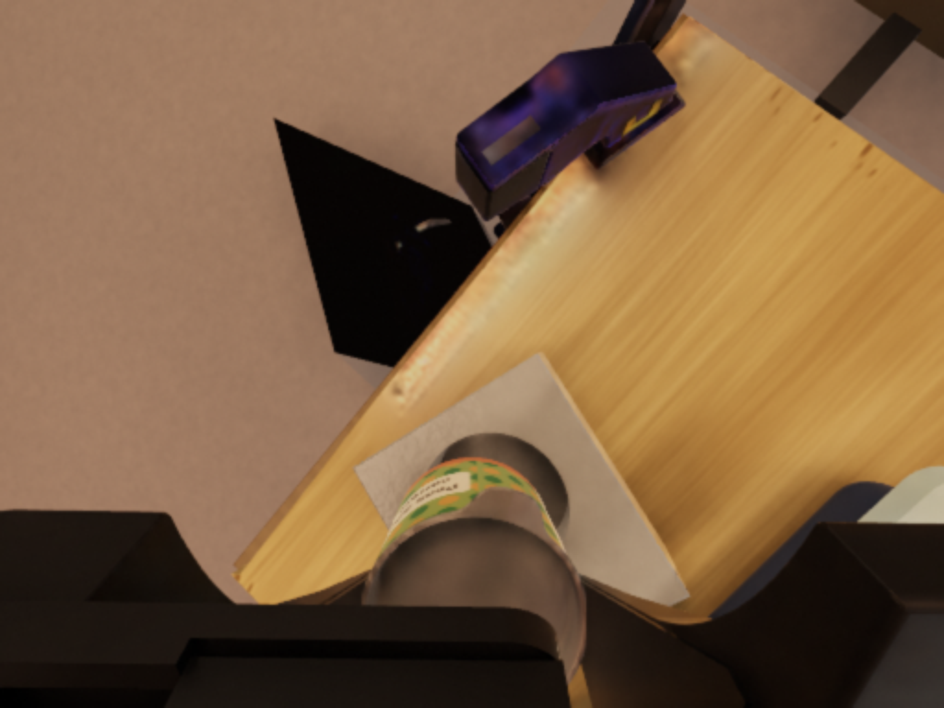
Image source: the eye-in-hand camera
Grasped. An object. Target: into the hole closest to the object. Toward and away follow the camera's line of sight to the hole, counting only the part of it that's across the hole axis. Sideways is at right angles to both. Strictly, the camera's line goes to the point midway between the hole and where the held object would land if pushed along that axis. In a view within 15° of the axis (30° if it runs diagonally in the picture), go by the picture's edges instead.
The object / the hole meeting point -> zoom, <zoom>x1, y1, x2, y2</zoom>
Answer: <zoom>330, 370, 620, 660</zoom>
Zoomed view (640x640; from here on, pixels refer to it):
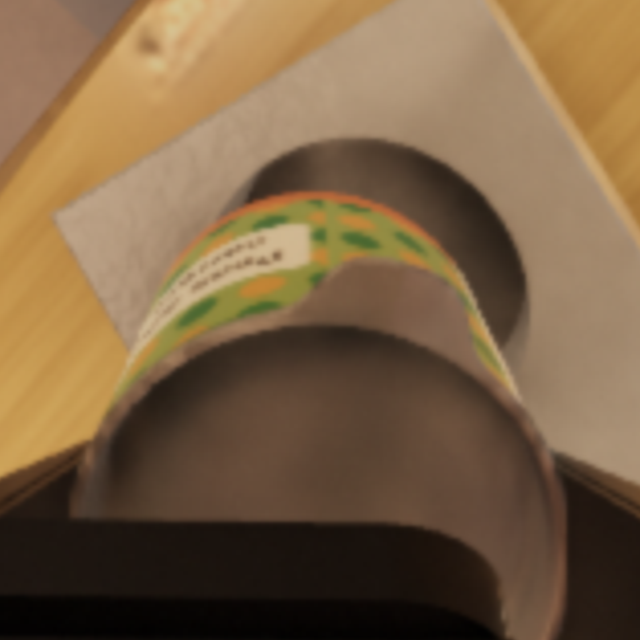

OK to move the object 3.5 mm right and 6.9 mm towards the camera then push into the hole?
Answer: No. Tilt the object's back end 11 degrees left, pivoting on its leading end. Then make that move, and push it straight in.

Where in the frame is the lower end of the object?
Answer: (313, 358)

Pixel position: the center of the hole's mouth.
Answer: (359, 303)

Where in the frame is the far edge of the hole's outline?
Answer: (294, 448)

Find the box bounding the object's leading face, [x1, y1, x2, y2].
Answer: [143, 191, 483, 521]

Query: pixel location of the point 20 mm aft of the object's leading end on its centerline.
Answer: (314, 415)

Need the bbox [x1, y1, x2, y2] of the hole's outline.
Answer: [199, 137, 529, 468]

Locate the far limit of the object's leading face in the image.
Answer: (246, 508)

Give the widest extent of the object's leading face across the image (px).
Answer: 340

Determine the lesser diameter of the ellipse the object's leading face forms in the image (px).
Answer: 328

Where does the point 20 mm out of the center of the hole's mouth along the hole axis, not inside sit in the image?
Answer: (343, 342)

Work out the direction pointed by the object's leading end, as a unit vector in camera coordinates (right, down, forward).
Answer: [-0.01, -0.07, 1.00]

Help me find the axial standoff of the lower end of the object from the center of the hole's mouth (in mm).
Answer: 15.7

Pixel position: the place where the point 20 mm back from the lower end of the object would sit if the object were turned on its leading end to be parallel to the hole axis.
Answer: (290, 407)

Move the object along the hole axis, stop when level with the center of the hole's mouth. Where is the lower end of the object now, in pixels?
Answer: (328, 327)

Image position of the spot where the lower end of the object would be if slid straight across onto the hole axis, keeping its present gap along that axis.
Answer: (347, 333)
